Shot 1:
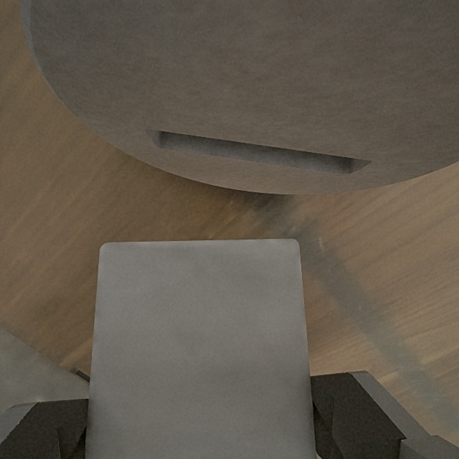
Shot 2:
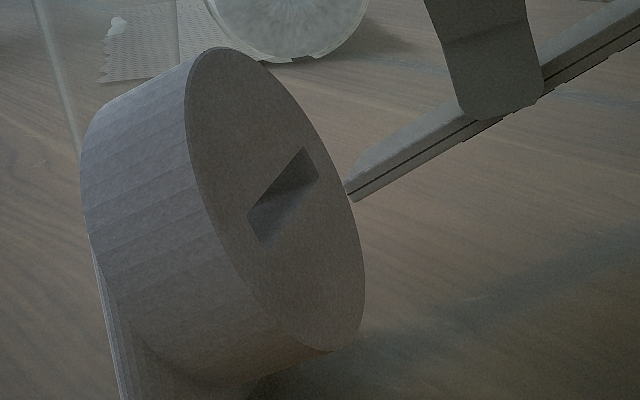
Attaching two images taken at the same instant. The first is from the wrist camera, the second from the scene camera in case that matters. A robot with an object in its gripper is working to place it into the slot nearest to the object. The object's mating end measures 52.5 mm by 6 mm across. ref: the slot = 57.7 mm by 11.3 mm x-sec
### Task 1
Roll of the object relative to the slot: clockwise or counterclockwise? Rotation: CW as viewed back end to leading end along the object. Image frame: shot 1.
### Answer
Clockwise
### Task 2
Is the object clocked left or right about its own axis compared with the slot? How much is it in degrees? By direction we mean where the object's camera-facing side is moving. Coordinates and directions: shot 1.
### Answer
Right, 6 deg
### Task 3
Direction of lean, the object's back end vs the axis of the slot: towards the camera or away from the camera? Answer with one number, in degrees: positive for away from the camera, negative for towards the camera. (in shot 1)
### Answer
-5
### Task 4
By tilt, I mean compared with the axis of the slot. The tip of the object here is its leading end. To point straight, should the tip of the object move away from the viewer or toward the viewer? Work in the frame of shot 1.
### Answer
toward
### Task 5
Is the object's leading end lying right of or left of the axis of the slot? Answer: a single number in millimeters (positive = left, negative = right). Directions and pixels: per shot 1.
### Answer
10.1
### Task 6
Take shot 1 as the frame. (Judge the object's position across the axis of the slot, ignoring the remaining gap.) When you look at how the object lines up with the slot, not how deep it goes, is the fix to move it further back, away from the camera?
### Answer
No
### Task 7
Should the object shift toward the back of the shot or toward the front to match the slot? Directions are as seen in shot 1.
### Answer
Toward the front
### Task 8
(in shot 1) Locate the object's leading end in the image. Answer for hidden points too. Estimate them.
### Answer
(206, 238)
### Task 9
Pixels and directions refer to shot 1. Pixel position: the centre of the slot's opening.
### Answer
(255, 153)
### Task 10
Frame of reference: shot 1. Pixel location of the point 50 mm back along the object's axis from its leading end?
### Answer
(204, 443)
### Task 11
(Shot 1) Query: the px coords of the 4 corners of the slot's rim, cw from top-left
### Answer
(142, 128), (374, 161), (348, 174), (157, 147)
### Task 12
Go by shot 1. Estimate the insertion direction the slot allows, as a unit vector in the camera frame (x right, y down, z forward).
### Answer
[0.14, -0.99, 0.04]
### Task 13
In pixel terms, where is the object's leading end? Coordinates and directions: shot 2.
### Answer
(356, 176)
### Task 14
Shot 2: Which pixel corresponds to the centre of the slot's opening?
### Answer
(286, 194)
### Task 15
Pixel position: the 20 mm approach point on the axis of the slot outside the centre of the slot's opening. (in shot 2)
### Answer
(347, 167)
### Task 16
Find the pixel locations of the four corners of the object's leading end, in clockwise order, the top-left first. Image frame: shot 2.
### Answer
(362, 150), (373, 168), (348, 207), (335, 186)
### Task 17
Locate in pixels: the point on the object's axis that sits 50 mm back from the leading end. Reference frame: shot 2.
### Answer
(526, 78)
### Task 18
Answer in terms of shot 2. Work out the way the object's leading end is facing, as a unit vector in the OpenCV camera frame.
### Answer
[-0.84, 0.48, 0.26]
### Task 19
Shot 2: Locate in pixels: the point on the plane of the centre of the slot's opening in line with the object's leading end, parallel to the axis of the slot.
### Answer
(278, 210)
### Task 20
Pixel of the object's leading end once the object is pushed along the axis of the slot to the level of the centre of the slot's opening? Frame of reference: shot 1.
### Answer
(219, 150)
